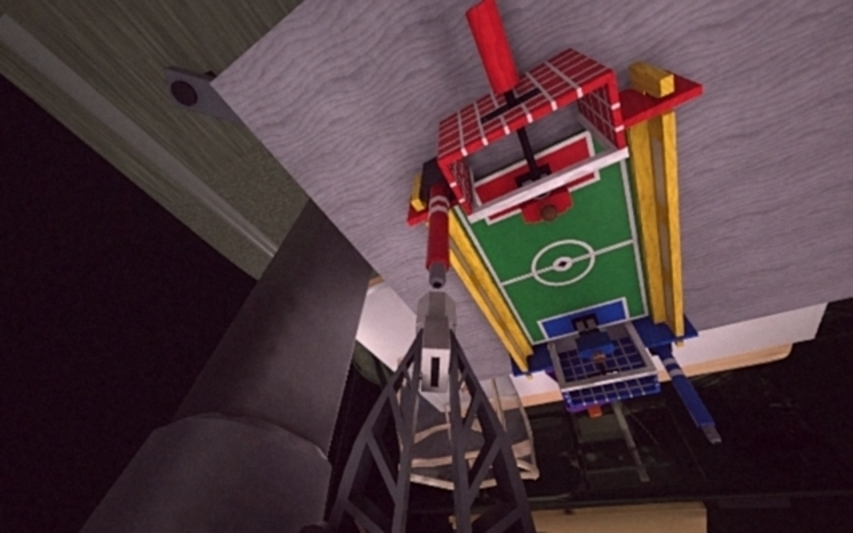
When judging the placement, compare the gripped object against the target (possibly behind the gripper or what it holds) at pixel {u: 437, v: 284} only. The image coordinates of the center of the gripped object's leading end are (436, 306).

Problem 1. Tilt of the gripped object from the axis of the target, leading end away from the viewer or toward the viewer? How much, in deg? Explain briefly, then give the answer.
If it were straight, the gripped object would be seen about 49° from end-on
It's seen about 35° from end-on
Its back end leans 49 - 35 = 14° toward the viewer, so its leading end points away from the viewer
Final answer: away, 14 degrees

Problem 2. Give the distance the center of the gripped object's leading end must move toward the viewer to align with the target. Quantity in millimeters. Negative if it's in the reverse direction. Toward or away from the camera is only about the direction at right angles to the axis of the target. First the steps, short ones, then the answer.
Leading end at (436, 306), target at (437, 284)
Gap along the axis ≈ 16.7 mm
Pushed straight on, it lands at (437, 279)
Its miss has a component of 5.1 px toward the viewer
Scale that way ≈ 1.47 px/mm
Offset = 5.1 / 1.47 = 3.5 mm
Final answer: -3.5

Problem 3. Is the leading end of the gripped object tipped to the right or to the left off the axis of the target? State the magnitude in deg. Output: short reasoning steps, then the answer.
Leading end at (436, 306)
30 mm back along its center line: (435, 355)
If it were straight, that would be at (435, 368)
The difference has a component of 0.1 px to the right
At about 2.76 px/mm, that's 0.1 / 2.76 = 0.0 mm
Its back end leans asin(0.0 / 30) = 0° that way
Final answer: 0 degrees

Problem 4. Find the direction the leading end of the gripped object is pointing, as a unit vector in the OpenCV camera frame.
[0.04, -0.47, 0.88]

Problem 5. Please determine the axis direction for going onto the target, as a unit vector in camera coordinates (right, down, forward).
[0.04, -0.67, 0.74]

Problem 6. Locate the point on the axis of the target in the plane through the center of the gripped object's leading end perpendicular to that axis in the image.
(436, 311)

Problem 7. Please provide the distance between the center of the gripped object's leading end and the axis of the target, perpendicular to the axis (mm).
3.5 mm
